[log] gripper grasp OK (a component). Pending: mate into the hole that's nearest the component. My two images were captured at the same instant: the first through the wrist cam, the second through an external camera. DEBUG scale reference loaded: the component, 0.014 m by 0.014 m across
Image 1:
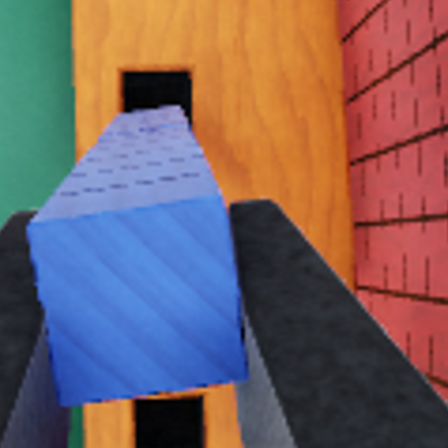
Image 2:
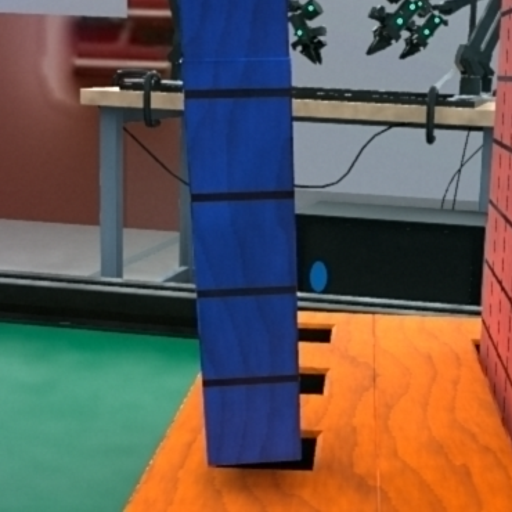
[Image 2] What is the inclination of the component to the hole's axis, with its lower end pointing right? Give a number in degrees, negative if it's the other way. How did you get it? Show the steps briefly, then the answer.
Lower end at (254, 438)
50 mm back along its center line: (240, 125)
If it were straight, that would be at (262, 116)
The difference has a component of 20.4 px left
At about 7.06 px/mm, that's 20.4 / 7.06 = 2.9 mm
Its top leans asin(2.9 / 50) = 3° that way, so its lower end points right
Final answer: +3
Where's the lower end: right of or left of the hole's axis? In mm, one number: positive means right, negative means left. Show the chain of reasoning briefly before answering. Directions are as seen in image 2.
Lower end at (254, 438), hole at (268, 448)
Gap along the axis ≈ 5.0 mm
Pushed straight in, it lands at (253, 469)
Its miss has a component of 14.4 px left
Scale that way ≈ 6.24 px/mm
Offset = 14.4 / 6.24 = 2.3 mm
Final answer: -2.3
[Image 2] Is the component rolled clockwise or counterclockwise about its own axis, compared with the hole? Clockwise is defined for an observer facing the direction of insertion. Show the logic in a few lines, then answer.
Across its lower end, its midline runs from (208, 441) to (299, 435)
Matched to the hole, that would run from (209, 438) to (299, 438)
So it's rolled about 7° counterclockwise
Final answer: counterclockwise
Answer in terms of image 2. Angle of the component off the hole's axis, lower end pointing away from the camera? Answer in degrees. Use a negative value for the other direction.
+10
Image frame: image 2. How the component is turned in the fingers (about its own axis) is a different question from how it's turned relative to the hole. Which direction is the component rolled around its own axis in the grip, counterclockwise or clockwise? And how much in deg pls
6 degrees counterclockwise
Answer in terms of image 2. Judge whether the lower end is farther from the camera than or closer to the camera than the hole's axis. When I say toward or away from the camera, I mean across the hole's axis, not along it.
closer
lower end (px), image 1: (153, 142)
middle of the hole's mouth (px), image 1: (157, 104)
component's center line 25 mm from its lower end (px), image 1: (152, 153)
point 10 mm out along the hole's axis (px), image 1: (159, 97)
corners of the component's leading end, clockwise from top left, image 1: (115, 115), (180, 104), (190, 169), (125, 179)
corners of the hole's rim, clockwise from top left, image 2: (226, 428), (320, 431), (315, 469), (211, 466)
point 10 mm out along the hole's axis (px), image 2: (270, 390)
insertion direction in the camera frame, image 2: [-0.05, 0.98, 0.17]
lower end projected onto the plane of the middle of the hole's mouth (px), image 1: (152, 144)
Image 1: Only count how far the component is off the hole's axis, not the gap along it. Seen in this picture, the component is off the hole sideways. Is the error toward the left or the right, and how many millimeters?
Toward the left, 1.1 mm
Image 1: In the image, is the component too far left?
Yes
